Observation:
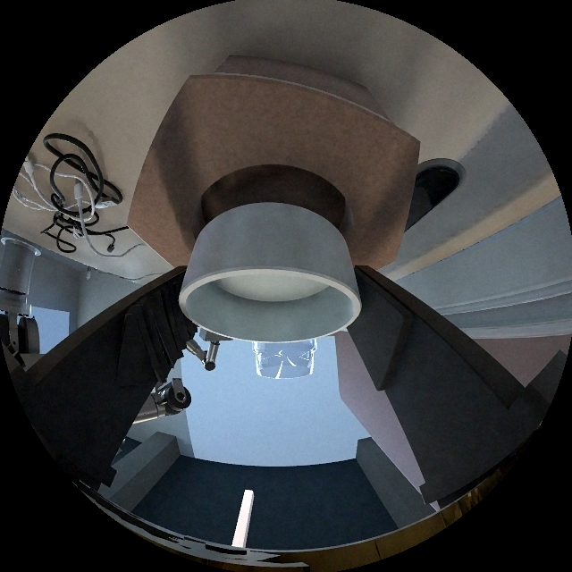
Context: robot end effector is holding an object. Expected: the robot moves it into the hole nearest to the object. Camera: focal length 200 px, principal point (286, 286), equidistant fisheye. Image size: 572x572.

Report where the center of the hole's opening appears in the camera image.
(272, 238)
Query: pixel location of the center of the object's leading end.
(271, 263)
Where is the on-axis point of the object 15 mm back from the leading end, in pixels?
(269, 292)
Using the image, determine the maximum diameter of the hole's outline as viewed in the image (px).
162
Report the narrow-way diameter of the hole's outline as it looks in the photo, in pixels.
116
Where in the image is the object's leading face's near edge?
(272, 200)
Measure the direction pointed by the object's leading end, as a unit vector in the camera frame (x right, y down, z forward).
[-0.01, -0.86, 0.51]
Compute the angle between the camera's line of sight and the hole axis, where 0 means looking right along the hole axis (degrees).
47
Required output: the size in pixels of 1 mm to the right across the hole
2.3
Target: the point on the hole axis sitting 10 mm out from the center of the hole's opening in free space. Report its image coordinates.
(272, 256)
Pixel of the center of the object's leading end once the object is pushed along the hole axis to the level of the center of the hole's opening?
(271, 249)
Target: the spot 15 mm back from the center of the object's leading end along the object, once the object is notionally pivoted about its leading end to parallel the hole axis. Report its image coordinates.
(270, 293)
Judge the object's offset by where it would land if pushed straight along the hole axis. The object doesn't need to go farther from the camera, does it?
No, it doesn't.
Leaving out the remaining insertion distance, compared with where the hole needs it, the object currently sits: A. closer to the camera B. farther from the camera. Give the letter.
B
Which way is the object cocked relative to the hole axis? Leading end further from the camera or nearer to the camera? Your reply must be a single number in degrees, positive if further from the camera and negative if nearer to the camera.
+1
